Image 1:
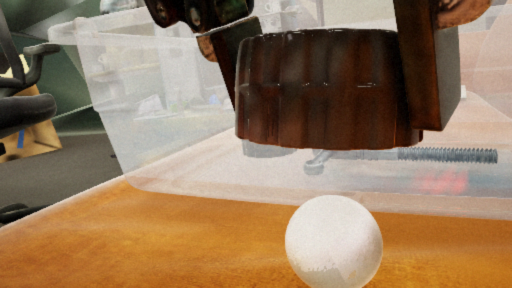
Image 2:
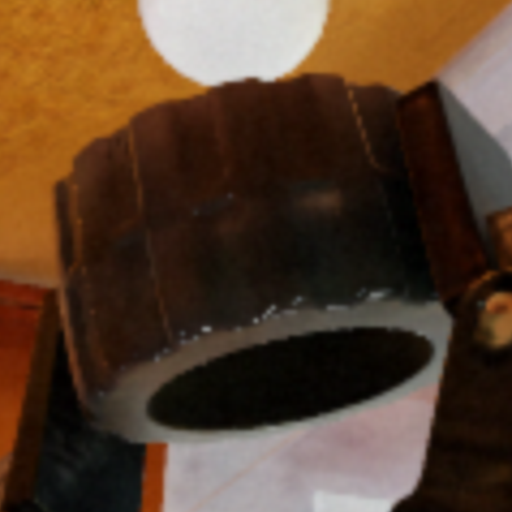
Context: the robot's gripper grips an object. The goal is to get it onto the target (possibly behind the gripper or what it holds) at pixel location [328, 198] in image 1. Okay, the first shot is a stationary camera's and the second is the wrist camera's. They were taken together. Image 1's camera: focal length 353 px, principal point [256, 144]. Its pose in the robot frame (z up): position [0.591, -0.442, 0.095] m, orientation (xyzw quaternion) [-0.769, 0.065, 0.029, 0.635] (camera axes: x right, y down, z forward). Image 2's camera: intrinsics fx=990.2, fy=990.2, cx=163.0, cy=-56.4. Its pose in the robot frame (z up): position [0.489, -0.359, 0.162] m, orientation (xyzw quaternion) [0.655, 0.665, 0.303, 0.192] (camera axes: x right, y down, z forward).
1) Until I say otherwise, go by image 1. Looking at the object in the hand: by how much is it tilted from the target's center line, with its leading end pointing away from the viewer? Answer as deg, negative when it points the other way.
-4

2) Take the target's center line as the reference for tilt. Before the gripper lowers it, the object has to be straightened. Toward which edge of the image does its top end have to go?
Left

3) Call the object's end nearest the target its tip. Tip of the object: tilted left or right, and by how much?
Left by 7°

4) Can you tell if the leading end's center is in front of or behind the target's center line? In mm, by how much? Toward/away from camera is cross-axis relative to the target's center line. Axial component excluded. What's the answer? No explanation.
7.2 mm in front

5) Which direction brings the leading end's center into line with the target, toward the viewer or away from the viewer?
away
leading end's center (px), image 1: [323, 136]
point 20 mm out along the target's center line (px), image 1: [323, 147]
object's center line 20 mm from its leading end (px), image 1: [326, 77]
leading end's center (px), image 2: [242, 177]
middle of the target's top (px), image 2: [251, 62]
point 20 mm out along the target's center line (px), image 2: [277, 152]
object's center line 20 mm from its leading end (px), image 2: [271, 301]
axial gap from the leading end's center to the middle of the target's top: 25.2 mm
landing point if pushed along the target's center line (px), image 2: [213, 60]
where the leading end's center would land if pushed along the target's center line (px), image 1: [330, 206]

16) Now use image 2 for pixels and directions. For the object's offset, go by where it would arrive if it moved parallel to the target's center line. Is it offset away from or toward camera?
Toward

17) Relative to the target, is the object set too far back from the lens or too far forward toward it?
Too far forward toward the lens, 3.2 mm.
